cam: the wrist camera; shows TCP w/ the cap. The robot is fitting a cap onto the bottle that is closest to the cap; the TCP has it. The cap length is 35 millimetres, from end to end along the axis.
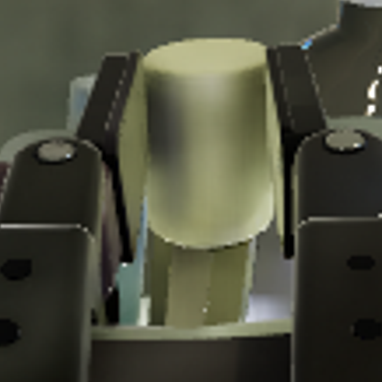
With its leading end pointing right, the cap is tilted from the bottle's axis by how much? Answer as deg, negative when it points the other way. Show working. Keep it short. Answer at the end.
Leading end at (210, 219)
30 mm back along its center line: (204, 78)
If it were straight, that would be at (224, 77)
The difference has a component of 19.7 px left
At about 5.35 px/mm, that's 19.7 / 5.35 = 3.7 mm
Its back end leans asin(3.7 / 30) = 7° that way, so its leading end points right
Final answer: 7
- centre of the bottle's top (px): (206, 226)
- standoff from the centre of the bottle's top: 2.8 mm
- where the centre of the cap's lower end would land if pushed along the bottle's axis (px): (209, 231)
